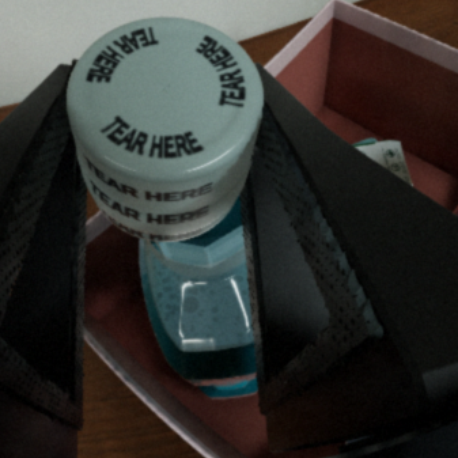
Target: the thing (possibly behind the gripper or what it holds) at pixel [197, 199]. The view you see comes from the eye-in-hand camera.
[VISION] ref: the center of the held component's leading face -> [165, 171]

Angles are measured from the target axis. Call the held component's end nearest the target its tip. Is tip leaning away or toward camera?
away

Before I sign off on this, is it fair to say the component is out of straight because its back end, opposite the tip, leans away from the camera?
No

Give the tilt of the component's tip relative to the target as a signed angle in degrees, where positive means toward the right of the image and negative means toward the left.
-7°

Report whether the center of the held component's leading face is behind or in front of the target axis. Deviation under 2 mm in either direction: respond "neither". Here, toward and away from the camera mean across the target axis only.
behind

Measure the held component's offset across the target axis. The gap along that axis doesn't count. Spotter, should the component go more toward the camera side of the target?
Yes

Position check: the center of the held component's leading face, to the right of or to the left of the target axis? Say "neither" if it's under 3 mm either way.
left

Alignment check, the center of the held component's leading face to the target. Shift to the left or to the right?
right
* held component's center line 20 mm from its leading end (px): [165, 125]
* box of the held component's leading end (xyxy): [89, 108, 241, 243]
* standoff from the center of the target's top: 10.4 mm
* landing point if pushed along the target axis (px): [172, 193]
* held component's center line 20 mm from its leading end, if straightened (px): [148, 117]
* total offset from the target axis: 5.9 mm
